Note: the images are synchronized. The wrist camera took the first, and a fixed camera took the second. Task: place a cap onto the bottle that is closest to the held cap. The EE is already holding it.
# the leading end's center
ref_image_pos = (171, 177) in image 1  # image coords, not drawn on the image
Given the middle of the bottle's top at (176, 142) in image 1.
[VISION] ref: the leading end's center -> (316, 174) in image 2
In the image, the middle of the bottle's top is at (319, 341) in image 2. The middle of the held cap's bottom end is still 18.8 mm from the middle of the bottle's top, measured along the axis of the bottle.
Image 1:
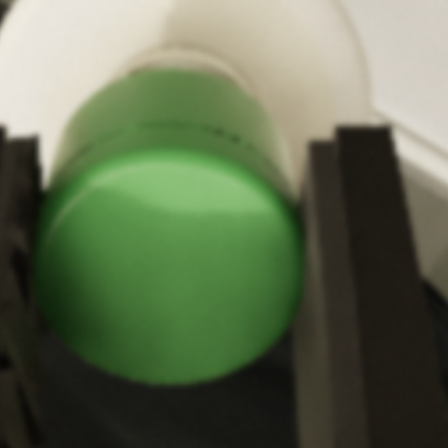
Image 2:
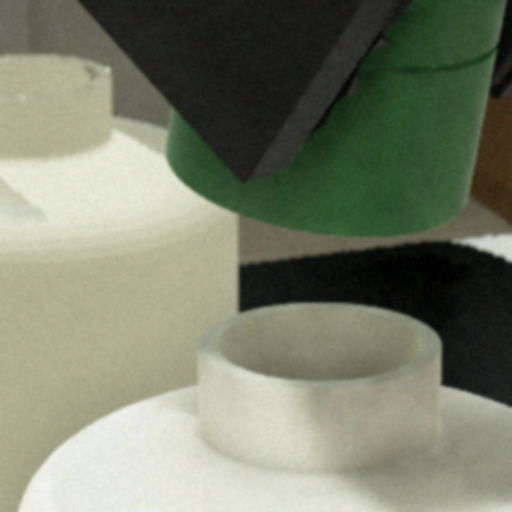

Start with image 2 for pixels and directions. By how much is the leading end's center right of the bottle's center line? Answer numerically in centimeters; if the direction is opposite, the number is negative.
-0.04

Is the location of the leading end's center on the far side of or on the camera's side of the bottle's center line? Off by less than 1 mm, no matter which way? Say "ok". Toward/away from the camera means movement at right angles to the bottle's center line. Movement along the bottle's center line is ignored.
ok

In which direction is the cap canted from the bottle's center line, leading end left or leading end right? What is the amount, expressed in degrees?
left, 8°

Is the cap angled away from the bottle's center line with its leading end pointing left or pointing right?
left

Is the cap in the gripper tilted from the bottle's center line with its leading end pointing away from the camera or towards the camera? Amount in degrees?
away, 6°
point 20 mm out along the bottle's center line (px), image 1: (174, 182)
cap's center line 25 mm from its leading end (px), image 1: (169, 277)
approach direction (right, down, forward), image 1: [0.04, -0.18, 0.98]
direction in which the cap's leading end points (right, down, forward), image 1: [0.03, -0.35, 0.93]
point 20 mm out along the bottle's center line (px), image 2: (320, 162)
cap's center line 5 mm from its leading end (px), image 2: (323, 129)
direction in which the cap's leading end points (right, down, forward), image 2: [-0.15, 0.92, 0.36]
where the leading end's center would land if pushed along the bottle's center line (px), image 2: (315, 342)
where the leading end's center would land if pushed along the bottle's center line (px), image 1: (174, 141)

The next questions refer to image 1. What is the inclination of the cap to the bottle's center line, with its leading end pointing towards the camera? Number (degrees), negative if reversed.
10
